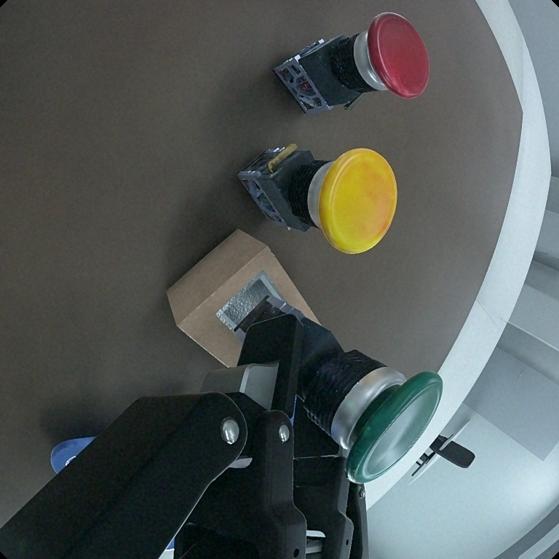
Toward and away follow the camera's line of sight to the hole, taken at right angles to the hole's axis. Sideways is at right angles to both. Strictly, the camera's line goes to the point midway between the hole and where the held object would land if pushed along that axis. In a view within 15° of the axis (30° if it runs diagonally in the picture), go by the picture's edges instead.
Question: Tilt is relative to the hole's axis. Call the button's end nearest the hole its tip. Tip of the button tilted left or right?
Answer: Left

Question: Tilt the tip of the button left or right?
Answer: Right

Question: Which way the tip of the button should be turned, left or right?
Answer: It should be turned to the right.

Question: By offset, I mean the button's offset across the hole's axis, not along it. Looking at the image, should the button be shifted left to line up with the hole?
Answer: No

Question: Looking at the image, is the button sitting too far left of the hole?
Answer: Yes

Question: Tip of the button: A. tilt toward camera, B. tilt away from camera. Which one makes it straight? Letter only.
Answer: A
